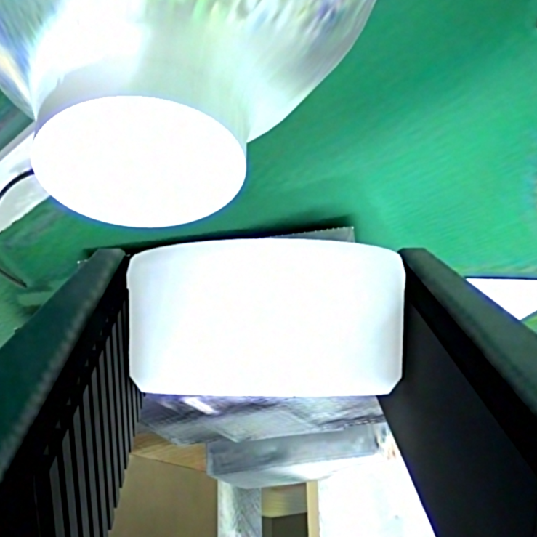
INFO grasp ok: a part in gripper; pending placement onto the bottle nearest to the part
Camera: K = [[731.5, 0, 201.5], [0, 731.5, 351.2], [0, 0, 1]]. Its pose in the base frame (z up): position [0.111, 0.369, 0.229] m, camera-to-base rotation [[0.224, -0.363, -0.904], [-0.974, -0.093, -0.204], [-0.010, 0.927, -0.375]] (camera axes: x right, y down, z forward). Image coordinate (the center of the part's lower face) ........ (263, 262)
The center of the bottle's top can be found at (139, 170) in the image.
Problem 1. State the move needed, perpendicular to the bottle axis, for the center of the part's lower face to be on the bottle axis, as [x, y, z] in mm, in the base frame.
[-5.1, 16.4, 0.0]
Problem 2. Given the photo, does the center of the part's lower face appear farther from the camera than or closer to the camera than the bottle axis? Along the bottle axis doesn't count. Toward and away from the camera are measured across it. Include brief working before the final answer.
Leading end at (263, 262), bottle at (139, 170)
Gap along the axis ≈ 15.4 mm
Pushed straight on, it lands at (261, 165)
Its miss has a component of 6.1 px closer to the camera
Scale that way ≈ 4.32 px/mm
Offset = 6.1 / 4.32 = 1.4 mm
Answer: closer
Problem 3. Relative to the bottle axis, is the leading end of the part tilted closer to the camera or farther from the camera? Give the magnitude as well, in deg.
closer, 21°
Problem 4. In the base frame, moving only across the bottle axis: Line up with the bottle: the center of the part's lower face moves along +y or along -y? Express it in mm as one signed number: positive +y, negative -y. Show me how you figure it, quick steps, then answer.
Move right ≈ -17.1 mm, along [0.21, -0.98, 0.00]
Move farther from the camera ≈ 1.4 mm, along [-0.98, -0.21, 0.00]
y: -17.1 × -0.98 + 1.4 × -0.21 = 16.5 mm
Answer: 16.5
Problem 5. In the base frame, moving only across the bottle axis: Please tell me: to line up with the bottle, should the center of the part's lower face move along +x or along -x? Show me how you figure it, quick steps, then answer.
Move right ≈ -17.1 mm, along [0.21, -0.98, 0.00]
Move farther from the camera ≈ 1.4 mm, along [-0.98, -0.21, 0.00]
x: -17.1 × 0.21 + 1.4 × -0.98 = -5.0 mm
Answer: -x
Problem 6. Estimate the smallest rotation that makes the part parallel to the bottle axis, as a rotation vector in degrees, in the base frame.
[-5, 20, 0]
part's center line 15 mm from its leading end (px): (263, 376)
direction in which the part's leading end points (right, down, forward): [0.01, -1.00, 0.03]
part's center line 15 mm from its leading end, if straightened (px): (266, 369)
